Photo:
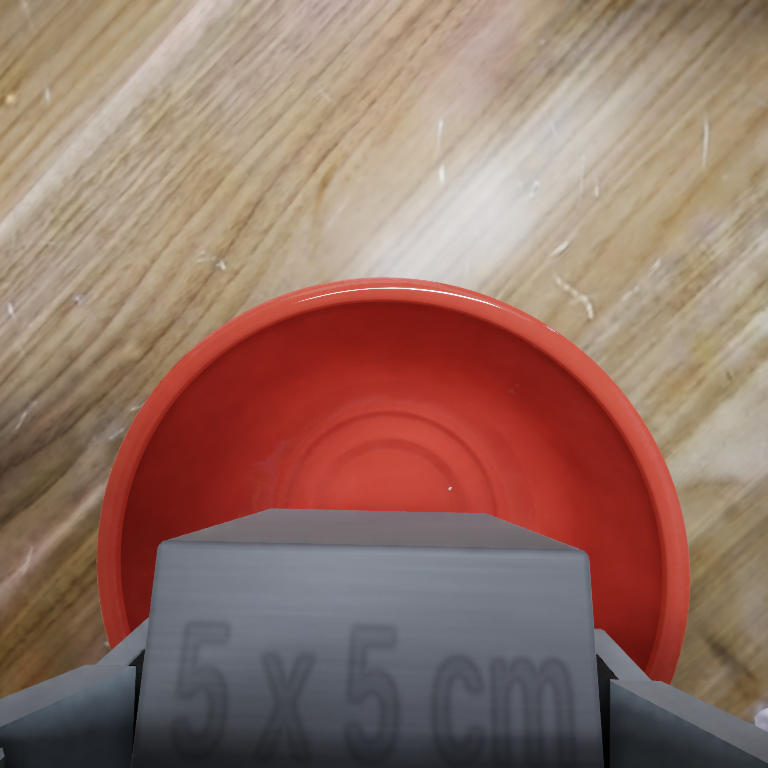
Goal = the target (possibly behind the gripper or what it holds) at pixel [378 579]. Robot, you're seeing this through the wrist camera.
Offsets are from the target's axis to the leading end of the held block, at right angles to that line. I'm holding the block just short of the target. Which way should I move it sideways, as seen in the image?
Left.
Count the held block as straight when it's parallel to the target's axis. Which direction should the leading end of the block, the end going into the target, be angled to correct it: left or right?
right
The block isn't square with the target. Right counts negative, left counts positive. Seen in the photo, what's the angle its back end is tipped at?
-2°
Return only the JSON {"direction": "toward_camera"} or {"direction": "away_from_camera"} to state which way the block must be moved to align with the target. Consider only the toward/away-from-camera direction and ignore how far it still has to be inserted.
{"direction": "toward_camera"}
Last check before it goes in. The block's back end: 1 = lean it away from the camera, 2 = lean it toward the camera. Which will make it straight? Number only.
1
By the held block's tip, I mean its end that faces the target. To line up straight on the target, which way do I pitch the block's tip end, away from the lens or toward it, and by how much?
Toward the lens, 14°
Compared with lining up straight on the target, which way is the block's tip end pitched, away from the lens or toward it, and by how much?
Away from the lens, 14°
